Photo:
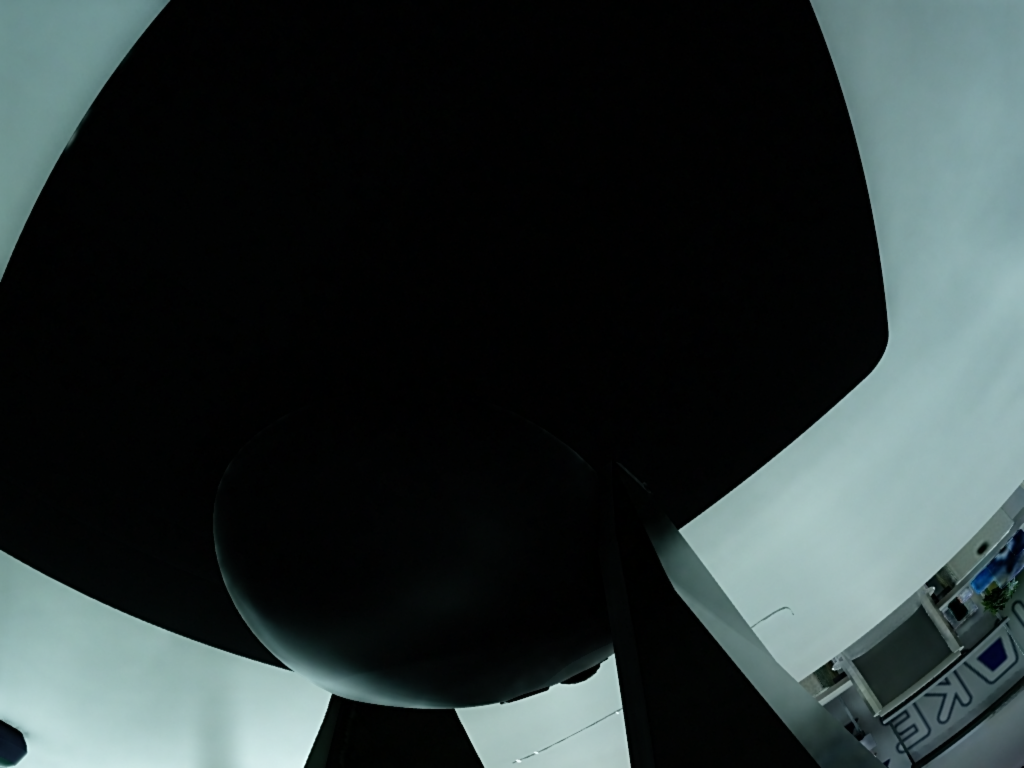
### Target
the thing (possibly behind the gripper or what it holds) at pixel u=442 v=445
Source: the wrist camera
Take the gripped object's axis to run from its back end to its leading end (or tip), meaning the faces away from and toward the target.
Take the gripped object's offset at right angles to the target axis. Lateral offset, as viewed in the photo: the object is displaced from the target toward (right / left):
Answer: Right
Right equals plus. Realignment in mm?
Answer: -1.0 mm
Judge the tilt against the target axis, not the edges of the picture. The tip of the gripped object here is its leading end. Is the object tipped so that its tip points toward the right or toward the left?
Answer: Its tip points toward the right.
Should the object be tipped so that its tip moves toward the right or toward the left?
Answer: Its tip should move toward the left.
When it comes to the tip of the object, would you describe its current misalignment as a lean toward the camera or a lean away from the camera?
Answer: Toward
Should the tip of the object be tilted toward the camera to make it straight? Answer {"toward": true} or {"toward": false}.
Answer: {"toward": false}
